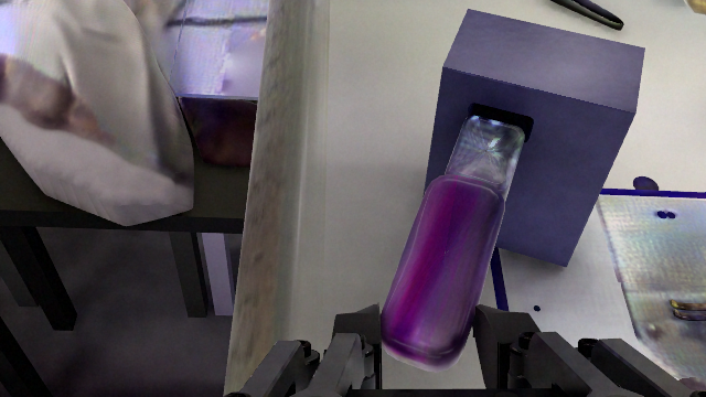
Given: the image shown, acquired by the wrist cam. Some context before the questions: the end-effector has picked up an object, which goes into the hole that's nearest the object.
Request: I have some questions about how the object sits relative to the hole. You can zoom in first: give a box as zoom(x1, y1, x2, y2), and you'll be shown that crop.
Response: zoom(380, 100, 610, 330)
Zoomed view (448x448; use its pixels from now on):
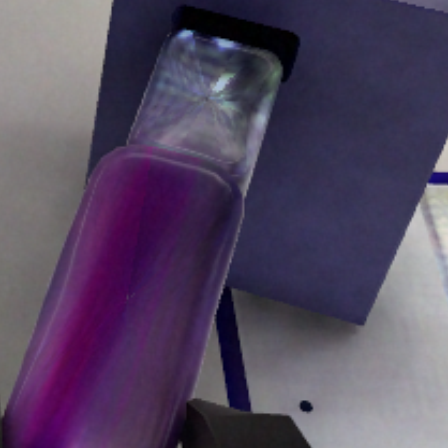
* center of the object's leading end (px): [224, 54]
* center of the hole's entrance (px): [231, 44]
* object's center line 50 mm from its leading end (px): [156, 260]
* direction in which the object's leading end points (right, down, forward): [0.35, -0.78, 0.51]
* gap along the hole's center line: 1 mm
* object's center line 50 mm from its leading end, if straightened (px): [163, 242]
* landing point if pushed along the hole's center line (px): [226, 49]

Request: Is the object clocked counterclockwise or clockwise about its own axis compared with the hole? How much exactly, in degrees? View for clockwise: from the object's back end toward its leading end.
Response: 0°

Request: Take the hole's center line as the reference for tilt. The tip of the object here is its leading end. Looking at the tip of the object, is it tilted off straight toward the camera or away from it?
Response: Toward

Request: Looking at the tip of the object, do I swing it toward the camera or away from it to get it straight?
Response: Away

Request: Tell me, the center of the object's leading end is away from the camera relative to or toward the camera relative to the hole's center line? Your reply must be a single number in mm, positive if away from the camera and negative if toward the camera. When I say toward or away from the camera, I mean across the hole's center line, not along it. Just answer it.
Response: +2
